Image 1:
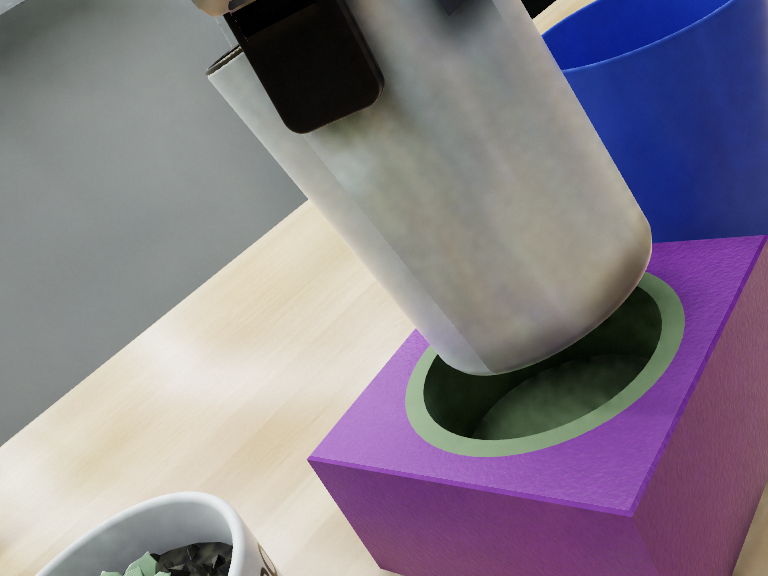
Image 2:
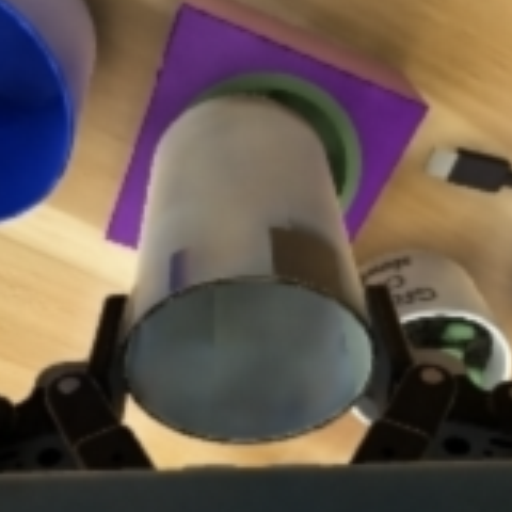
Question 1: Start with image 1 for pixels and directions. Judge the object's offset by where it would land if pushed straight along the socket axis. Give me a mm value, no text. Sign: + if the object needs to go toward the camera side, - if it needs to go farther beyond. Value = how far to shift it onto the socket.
7

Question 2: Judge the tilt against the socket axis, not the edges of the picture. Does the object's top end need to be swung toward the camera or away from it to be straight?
The top end needs to be swung toward the camera.

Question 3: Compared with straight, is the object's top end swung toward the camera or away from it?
The top end is swung away from the camera.

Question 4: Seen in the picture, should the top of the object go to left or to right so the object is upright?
right

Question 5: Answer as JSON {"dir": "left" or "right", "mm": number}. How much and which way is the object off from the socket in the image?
{"dir": "right", "mm": 8}

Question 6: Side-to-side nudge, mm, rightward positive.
-8 mm

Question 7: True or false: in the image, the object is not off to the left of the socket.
True
